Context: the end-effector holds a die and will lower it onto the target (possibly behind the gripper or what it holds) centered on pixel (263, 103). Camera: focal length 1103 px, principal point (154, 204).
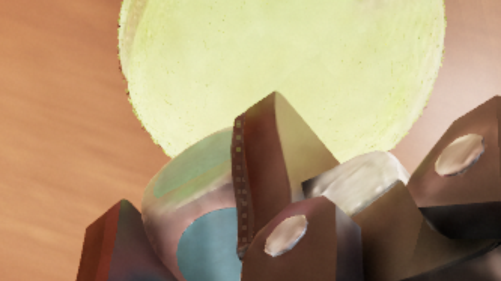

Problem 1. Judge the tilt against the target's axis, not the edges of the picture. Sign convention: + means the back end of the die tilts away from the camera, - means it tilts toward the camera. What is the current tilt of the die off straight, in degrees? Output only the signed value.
-5
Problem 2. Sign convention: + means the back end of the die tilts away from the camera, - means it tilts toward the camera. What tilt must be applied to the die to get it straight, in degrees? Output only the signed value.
+5
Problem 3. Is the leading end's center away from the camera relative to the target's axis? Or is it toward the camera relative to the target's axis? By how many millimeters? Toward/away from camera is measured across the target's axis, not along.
toward, 1.7 mm
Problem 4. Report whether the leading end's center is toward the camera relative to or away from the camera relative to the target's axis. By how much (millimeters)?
toward, 1.7 mm
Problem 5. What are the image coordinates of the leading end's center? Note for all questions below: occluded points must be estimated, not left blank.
(236, 182)
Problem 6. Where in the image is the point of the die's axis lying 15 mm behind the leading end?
(233, 228)
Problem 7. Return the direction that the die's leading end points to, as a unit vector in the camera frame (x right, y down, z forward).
[0.10, -0.45, 0.89]
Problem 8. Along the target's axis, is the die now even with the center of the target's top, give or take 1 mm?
no
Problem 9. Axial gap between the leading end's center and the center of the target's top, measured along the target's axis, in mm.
31.6 mm
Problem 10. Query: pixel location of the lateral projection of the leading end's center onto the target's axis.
(244, 194)
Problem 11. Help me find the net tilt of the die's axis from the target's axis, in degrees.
6°
